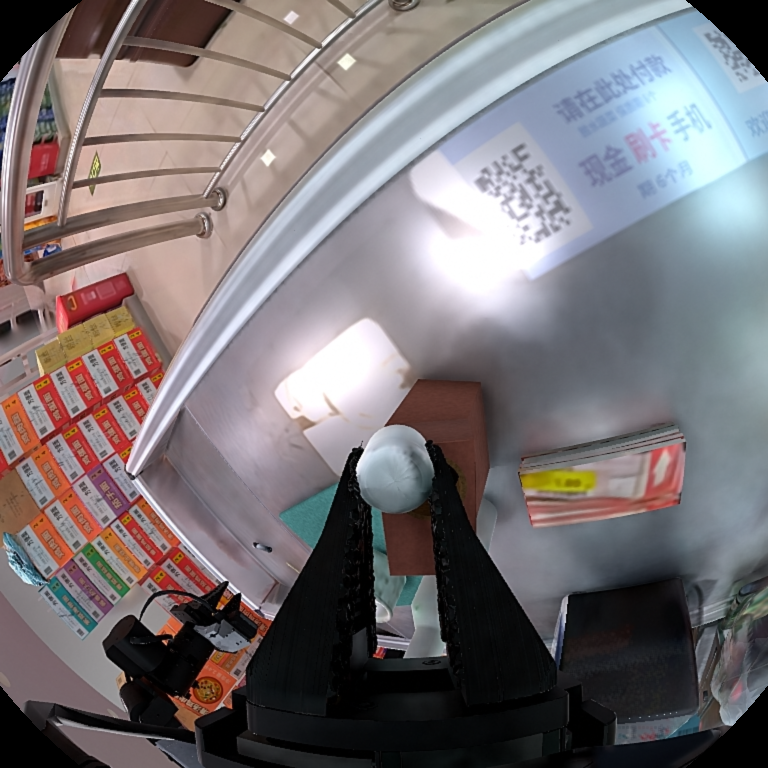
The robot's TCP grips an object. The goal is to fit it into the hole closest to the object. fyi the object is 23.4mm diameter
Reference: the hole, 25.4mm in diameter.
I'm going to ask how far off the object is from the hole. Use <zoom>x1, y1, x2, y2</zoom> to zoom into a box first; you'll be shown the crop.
<zoom>280, 320, 550, 590</zoom>
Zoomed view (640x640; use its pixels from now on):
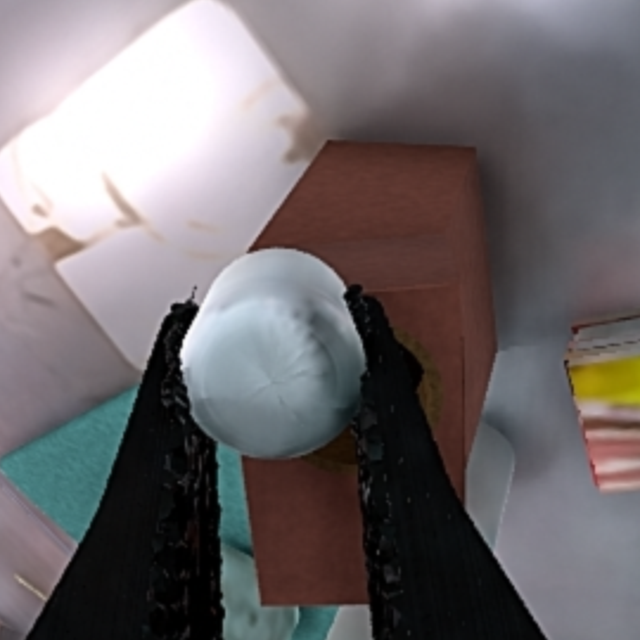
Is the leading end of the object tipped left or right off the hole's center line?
left
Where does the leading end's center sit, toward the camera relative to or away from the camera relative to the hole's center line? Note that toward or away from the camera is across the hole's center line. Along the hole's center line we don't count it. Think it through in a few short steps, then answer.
Leading end at (278, 322), hole at (354, 399)
Gap along the axis ≈ 7.3 mm
Pushed straight in, it lands at (283, 307)
Its miss has a component of 79.1 px toward the camera
Scale that way ≈ 5.54 px/mm
Offset = 79.1 / 5.54 = 14.3 mm
Answer: toward
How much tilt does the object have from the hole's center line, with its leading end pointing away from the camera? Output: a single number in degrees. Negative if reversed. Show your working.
If it were straight, the object would be seen about 22° from end-on
It's seen about 16° from end-on
Its back end leans 22 - 16 = 6° toward the camera, so its leading end points away from the camera
Answer: 6
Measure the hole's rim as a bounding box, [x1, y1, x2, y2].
[279, 330, 429, 464]
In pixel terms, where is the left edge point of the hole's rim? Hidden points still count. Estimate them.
(279, 386)
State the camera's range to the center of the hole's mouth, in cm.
13.6 cm
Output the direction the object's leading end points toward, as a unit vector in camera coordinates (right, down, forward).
[0.07, -0.06, 1.00]
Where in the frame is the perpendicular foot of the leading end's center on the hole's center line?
(352, 419)
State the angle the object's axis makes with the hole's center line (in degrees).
7°
